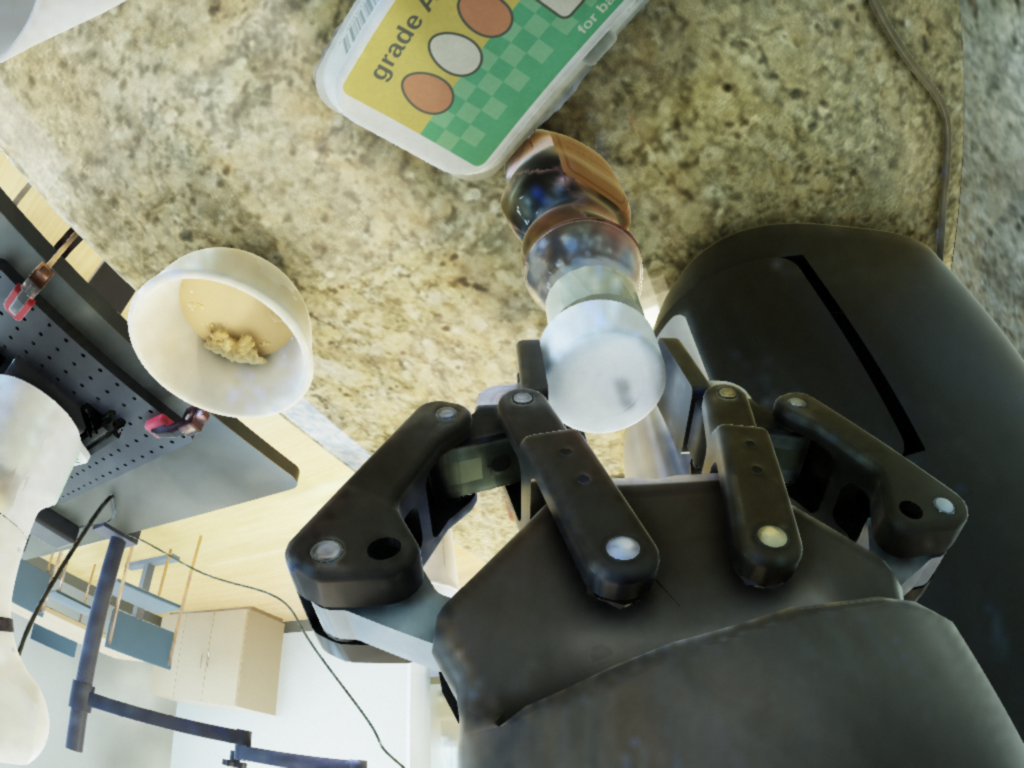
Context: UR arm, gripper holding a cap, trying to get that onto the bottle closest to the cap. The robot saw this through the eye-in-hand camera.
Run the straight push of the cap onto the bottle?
No. Swing the cap's rear end 15° to the far side, pivoting on its leading end. Shift the cap 2 mm right and 3 mm to the far side. Then guide it straight on.
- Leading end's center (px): [597, 354]
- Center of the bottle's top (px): [598, 331]
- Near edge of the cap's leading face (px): [584, 301]
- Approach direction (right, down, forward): [-0.05, -0.75, 0.66]
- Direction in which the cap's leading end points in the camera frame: [0.01, -0.55, 0.83]
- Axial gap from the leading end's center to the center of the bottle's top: 14 mm
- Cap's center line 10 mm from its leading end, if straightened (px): [602, 376]
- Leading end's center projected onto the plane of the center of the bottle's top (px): [591, 327]
